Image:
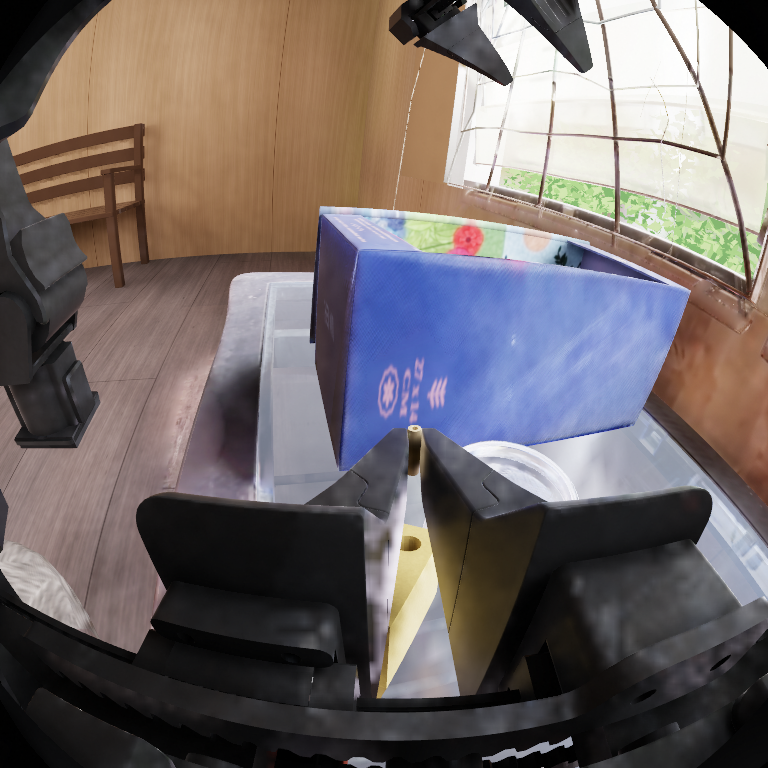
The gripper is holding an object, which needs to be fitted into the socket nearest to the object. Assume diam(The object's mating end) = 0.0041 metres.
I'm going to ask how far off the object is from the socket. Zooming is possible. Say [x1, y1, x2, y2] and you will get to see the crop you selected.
[280, 380, 500, 600]
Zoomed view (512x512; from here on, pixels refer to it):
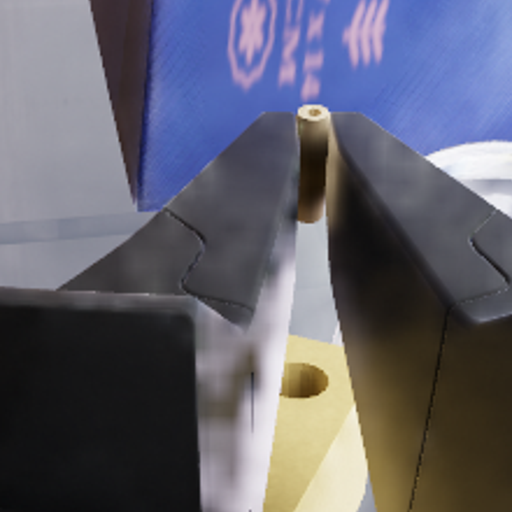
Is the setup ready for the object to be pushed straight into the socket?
No. Swing the object's rear end 11° away from the camera, pivoting on its leading end. Then slide it straight in.
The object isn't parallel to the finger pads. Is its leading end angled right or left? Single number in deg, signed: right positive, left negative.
0
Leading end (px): (308, 215)
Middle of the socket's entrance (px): (297, 380)
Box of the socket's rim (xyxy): [265, 362, 329, 398]
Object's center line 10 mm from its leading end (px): (311, 150)
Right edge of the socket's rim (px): (329, 381)
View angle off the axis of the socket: 54°
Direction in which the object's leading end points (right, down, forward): [0.00, 0.92, 0.39]
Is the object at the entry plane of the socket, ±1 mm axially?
No
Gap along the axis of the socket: 26 mm
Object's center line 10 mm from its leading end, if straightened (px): (312, 143)
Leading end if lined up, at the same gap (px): (306, 217)
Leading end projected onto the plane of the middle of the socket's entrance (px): (298, 377)
